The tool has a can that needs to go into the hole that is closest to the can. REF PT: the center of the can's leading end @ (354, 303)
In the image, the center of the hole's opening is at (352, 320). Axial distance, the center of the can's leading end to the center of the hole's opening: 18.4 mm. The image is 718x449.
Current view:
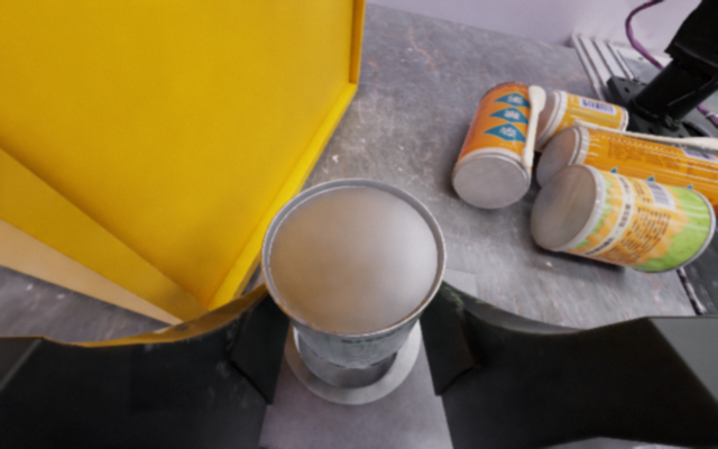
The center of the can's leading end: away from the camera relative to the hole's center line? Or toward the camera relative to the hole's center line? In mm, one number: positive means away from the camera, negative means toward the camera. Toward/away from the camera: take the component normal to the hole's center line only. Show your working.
Bottom at (354, 303), hole at (352, 320)
Gap along the axis ≈ 18.4 mm
Pushed straight in, it lands at (352, 312)
Its miss has a component of 7.1 px away from the camera
Scale that way ≈ 1.65 px/mm
Offset = 7.1 / 1.65 = 4.3 mm
Answer: 4.3
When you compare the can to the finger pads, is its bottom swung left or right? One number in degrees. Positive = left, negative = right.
0
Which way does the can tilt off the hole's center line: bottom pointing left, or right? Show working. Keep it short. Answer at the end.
Bottom at (354, 303)
50 mm back along its center line: (354, 260)
If it were straight, that would be at (365, 265)
The difference has a component of 12.1 px left
At about 2.43 px/mm, that's 12.1 / 2.43 = 5.0 mm
Its back end leans asin(5.0 / 50) = 6° that way, so its bottom points right
Answer: right
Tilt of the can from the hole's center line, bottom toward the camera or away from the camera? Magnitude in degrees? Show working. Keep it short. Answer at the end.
If it were straight, the can would be seen about 18° from end-on
It's seen about 20° from end-on
Its back end leans 20 - 18 = 2° away from the camera, so its bottom points toward the camera
Answer: toward, 2°
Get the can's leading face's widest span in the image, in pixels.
118 px
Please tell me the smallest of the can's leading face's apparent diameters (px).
116 px
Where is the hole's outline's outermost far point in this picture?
(367, 269)
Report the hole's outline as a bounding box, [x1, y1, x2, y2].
[293, 267, 409, 388]
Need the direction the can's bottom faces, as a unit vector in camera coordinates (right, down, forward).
[-0.01, 0.60, 0.80]
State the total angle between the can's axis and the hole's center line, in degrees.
6°
